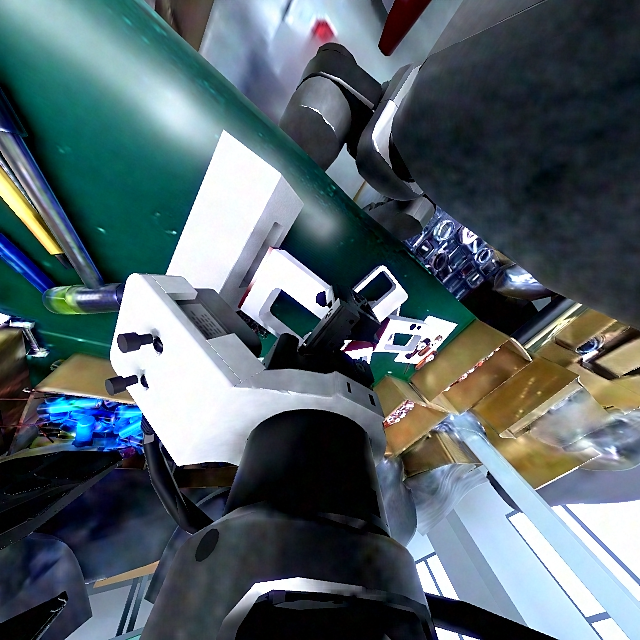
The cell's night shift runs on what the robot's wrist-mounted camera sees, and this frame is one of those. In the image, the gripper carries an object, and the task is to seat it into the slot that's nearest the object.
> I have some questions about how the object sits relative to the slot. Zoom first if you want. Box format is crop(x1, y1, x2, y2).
crop(180, 190, 380, 390)
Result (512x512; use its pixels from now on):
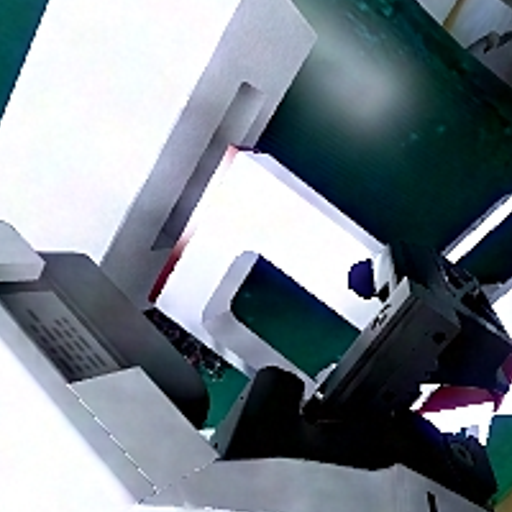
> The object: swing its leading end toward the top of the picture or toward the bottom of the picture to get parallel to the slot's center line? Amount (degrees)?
Down, 1.0 degrees
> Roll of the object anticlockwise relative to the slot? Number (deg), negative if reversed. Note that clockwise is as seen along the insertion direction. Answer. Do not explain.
4.5
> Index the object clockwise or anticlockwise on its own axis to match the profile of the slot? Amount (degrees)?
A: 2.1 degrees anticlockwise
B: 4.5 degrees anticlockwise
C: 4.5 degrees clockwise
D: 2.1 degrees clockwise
C
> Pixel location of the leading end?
[200, 225]
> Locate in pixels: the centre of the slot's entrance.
[208, 173]
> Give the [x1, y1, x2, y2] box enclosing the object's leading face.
[146, 144, 256, 299]
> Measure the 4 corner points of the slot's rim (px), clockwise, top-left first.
[243, 80], [268, 95], [181, 246], [148, 251]
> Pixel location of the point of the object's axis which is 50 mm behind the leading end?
[309, 311]
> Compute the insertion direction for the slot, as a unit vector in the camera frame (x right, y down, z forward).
[-0.79, -0.61, 0.00]
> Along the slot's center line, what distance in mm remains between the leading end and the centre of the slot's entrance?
10 mm
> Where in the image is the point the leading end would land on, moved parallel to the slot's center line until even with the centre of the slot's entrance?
[178, 207]
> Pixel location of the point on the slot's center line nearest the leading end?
[230, 190]
